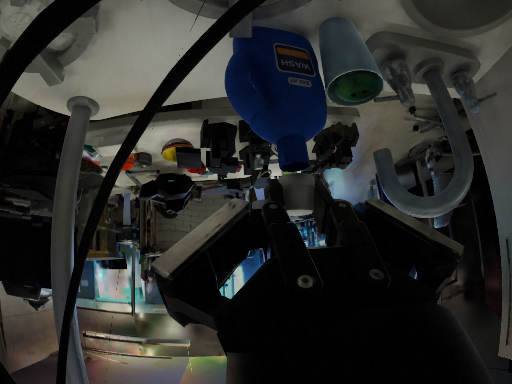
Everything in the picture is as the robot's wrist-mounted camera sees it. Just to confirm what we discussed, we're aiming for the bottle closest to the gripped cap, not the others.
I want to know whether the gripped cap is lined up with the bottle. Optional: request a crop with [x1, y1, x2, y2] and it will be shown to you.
[230, 150, 330, 250]
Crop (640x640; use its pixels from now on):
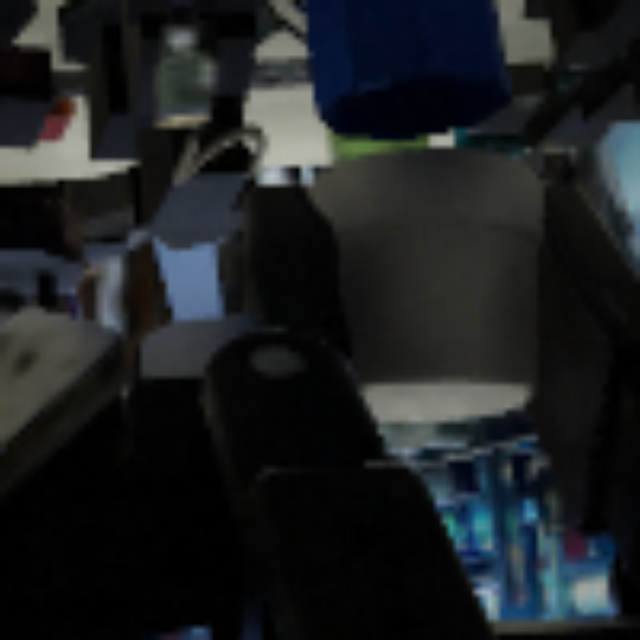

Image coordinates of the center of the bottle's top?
(415, 108)

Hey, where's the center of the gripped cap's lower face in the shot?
(422, 190)

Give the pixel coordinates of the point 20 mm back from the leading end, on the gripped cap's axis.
(431, 374)

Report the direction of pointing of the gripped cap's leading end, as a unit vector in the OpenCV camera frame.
[0.00, -0.96, 0.30]

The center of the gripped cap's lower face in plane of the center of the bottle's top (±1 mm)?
no

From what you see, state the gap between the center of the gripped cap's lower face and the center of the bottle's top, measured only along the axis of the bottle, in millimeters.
5.5 mm

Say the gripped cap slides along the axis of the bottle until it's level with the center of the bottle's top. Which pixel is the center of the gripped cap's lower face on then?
(415, 140)

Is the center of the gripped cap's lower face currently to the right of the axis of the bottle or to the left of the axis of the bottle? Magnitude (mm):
left, 0.5 mm

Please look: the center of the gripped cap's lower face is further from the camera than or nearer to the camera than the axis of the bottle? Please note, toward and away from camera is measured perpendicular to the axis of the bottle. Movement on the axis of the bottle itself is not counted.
further

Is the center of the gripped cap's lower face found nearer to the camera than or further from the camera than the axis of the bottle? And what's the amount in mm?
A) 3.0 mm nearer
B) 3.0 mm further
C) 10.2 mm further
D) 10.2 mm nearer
C

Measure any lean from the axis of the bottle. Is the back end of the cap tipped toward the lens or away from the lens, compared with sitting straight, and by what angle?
Toward the lens, 3°

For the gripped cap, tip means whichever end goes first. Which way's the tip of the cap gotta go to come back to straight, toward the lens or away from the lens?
Toward

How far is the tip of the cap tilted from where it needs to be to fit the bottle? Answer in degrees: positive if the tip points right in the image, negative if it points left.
+4°

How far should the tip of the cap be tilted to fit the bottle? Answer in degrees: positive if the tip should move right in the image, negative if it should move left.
-4°
